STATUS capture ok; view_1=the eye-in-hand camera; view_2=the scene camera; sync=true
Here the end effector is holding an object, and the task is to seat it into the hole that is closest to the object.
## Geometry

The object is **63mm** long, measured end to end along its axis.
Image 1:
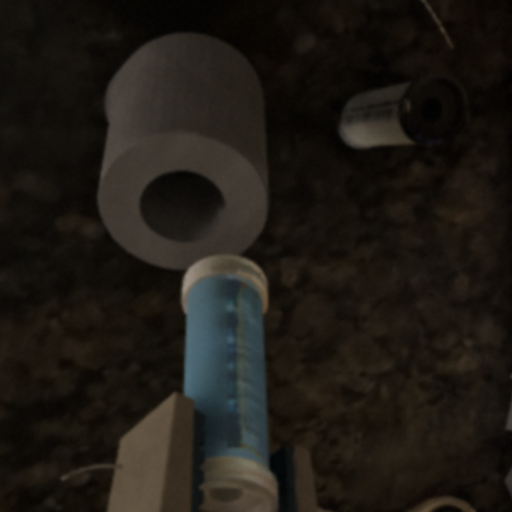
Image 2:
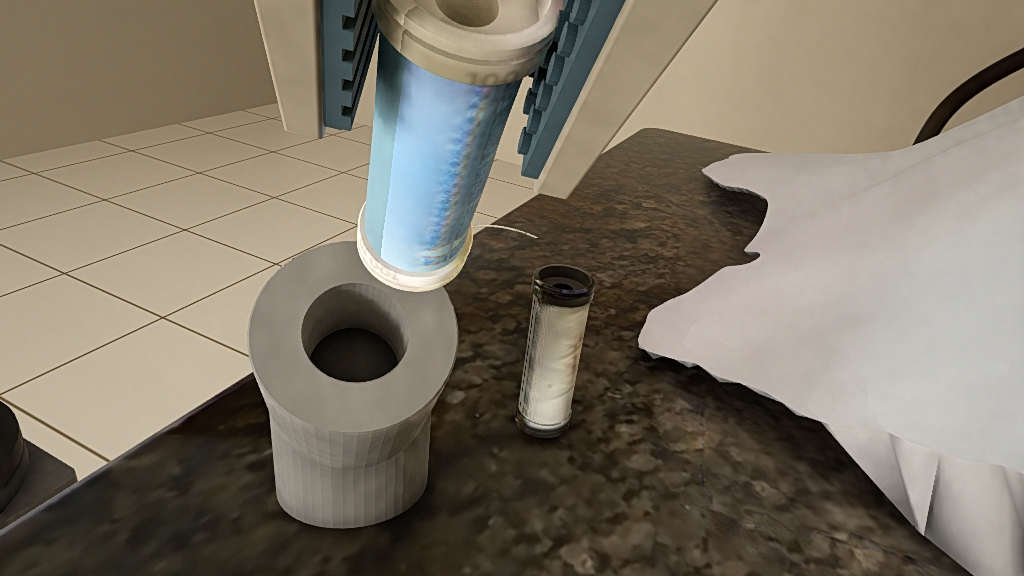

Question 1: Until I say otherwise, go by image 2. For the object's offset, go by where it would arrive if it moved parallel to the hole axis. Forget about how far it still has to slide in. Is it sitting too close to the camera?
No
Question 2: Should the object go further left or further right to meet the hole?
left
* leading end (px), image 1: (225, 285)
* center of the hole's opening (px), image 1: (183, 208)
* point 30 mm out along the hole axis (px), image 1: (178, 288)
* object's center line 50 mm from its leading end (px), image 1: (225, 462)
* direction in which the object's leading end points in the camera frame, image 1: [0.01, -0.80, 0.60]
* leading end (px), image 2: (413, 242)
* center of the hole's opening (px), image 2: (356, 331)
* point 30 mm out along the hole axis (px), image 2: (361, 274)
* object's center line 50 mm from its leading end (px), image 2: (456, 45)
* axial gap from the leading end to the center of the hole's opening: 31 mm
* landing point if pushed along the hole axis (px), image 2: (399, 304)
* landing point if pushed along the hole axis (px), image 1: (225, 203)
